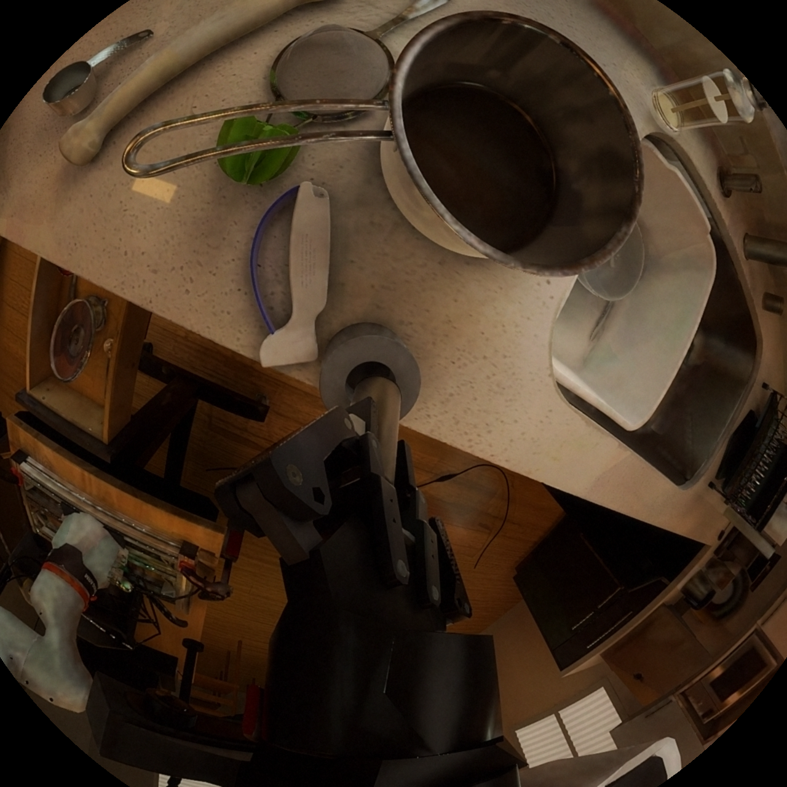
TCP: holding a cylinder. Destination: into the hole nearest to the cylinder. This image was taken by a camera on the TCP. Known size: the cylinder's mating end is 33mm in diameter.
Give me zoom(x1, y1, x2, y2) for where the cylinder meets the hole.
zoom(310, 320, 430, 440)
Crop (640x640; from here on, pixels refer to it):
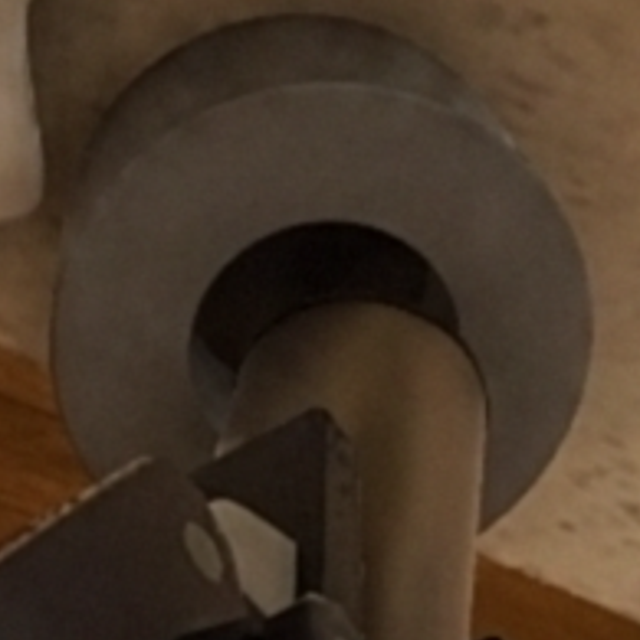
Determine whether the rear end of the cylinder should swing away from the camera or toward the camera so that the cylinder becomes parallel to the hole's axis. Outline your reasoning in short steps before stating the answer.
Leading end at (361, 399)
10 mm back along its center line: (353, 446)
If it were straight, that would be at (371, 431)
The difference has a component of 10.6 px away from the camera
At about 7.29 px/mm, that's 10.6 / 7.29 = 1.5 mm
Its rear end leans asin(1.5 / 10) = 9° that way, so its leading end points toward the camera
=> toward
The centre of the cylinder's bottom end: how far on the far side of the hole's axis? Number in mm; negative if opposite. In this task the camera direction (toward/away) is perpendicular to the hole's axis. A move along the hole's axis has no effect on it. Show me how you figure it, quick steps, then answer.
Leading end at (361, 399), hole at (325, 351)
Gap along the axis ≈ 11.1 mm
Pushed straight in, it lands at (351, 365)
Its miss has a component of 20.7 px away from the camera
Scale that way ≈ 6.87 px/mm
Offset = 20.7 / 6.87 = 3.0 mm
=> 3.0
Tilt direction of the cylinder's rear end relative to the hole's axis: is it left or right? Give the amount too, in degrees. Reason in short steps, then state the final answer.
Leading end at (361, 399)
10 mm back along its center line: (353, 446)
If it were straight, that would be at (371, 431)
The difference has a component of 21.6 px left
At about 8.15 px/mm, that's 21.6 / 8.15 = 2.7 mm
Its rear end leans asin(2.7 / 10) = 16° that way, so its leading end points right
=> left, 16°
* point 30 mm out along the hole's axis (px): (351, 447)
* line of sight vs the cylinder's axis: 36°
